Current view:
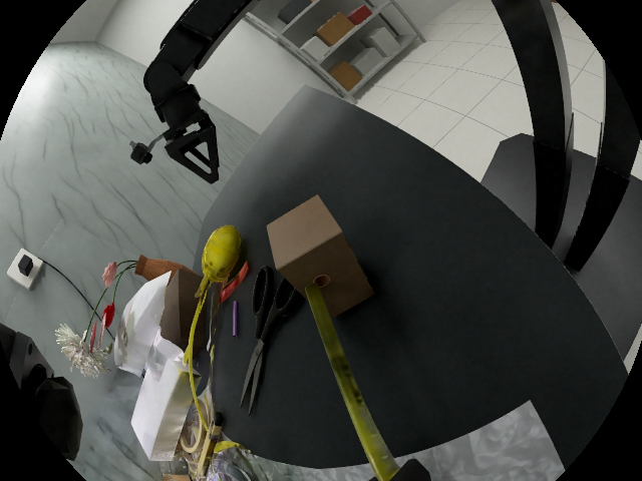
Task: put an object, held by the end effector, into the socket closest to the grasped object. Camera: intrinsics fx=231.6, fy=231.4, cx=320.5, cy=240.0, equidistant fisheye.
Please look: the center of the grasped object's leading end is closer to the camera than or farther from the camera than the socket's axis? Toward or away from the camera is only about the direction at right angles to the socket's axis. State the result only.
closer
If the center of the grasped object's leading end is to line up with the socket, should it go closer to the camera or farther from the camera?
farther
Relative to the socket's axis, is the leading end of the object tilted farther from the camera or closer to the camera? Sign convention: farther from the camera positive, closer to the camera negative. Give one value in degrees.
-6
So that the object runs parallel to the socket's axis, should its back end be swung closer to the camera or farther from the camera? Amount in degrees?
closer, 6 degrees
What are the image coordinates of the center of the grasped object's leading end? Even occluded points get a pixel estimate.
(310, 285)
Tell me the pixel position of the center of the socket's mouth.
(321, 281)
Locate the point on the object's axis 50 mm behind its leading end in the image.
(345, 374)
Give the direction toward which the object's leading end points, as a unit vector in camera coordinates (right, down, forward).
[-0.31, -0.66, 0.68]
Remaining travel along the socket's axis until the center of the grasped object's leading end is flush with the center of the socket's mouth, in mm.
1.7 mm
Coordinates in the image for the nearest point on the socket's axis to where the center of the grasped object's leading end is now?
(322, 283)
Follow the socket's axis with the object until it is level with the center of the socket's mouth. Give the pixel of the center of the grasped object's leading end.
(310, 283)
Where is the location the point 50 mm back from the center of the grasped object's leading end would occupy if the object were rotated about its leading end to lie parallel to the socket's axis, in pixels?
(345, 371)
